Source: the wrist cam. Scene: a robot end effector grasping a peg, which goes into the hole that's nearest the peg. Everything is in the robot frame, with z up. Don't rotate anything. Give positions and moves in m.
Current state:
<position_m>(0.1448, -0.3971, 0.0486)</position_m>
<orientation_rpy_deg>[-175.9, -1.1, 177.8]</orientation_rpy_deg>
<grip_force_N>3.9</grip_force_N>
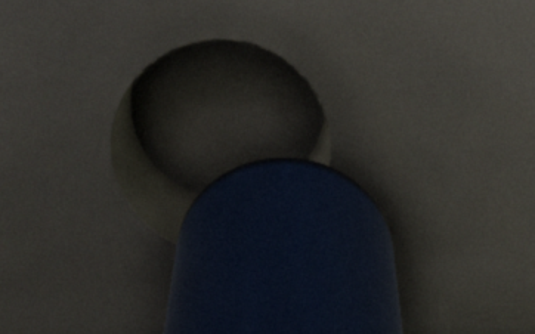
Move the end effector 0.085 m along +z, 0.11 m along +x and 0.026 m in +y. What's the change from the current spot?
(0.1100, 0.0260, 0.0850)
